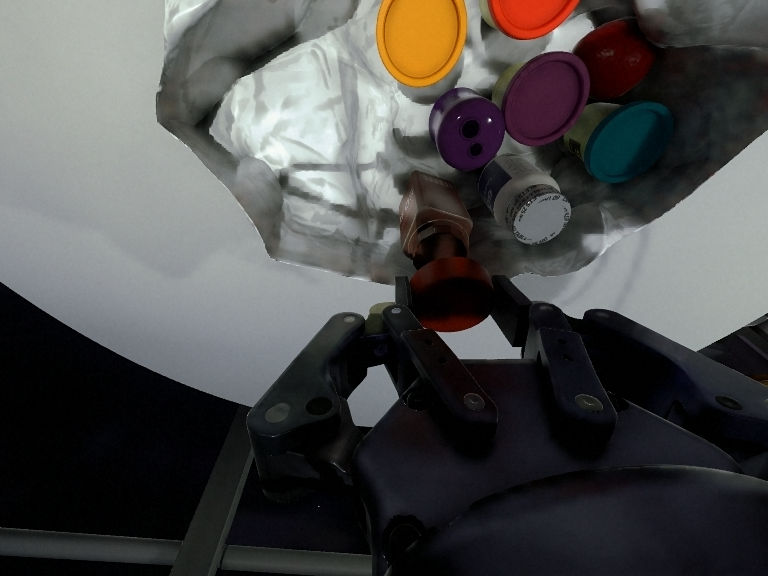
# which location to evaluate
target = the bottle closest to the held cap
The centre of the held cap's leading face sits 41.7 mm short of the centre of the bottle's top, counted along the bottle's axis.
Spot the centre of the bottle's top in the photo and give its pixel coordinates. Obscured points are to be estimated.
(440, 257)
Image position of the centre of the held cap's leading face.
(448, 288)
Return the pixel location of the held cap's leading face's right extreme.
(490, 278)
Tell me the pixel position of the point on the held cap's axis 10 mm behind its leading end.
(451, 301)
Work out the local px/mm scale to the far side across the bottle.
1.2
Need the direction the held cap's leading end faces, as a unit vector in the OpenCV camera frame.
[0.01, -0.69, 0.72]
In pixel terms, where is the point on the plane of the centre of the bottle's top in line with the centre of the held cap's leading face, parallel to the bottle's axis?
(438, 248)
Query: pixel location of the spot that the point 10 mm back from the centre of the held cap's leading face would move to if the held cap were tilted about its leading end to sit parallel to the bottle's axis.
(451, 300)
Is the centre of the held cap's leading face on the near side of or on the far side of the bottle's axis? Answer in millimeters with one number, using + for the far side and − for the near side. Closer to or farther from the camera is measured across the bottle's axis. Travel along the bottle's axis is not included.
-7.5
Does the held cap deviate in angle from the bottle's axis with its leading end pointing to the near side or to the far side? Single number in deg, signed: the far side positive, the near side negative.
-5
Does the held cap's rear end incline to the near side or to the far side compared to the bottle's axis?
Far side
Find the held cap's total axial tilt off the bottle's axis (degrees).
5°
